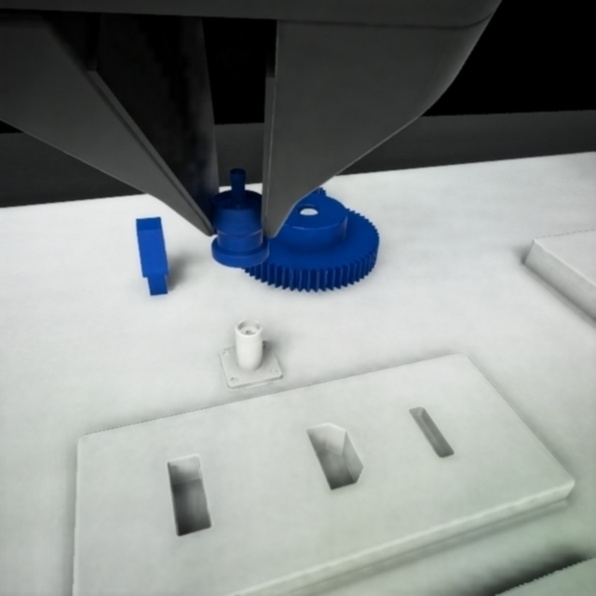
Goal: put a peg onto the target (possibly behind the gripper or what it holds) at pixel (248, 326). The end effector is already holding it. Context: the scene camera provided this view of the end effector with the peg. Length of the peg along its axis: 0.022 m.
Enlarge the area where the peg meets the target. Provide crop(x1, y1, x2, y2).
crop(70, 120, 410, 460)
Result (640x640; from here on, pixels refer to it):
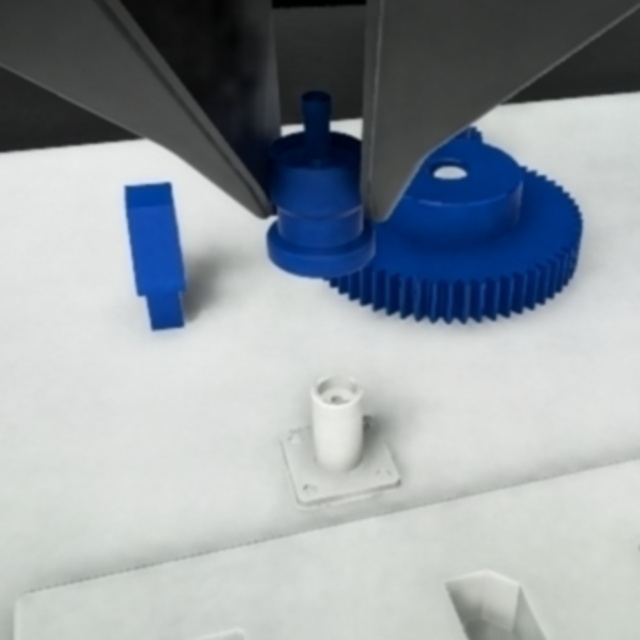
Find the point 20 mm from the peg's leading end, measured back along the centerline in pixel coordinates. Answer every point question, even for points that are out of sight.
(316, 107)
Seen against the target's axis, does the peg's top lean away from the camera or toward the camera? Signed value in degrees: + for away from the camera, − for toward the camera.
2
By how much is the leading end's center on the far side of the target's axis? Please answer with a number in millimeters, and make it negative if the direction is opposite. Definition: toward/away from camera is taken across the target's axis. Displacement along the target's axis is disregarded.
-10
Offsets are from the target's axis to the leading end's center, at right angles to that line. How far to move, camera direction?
10 mm away from the camera.
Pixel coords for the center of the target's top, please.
(336, 389)
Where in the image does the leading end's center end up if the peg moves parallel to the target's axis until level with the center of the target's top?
(327, 431)
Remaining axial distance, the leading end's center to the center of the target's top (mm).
32 mm
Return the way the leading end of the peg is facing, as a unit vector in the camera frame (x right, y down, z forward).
[-0.03, 0.82, 0.57]
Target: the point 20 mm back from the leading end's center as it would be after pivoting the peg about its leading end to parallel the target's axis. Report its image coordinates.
(316, 110)
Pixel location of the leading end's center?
(321, 252)
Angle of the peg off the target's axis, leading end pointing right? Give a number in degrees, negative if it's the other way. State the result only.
0
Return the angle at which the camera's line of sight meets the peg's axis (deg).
60°
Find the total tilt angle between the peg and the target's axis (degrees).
2°
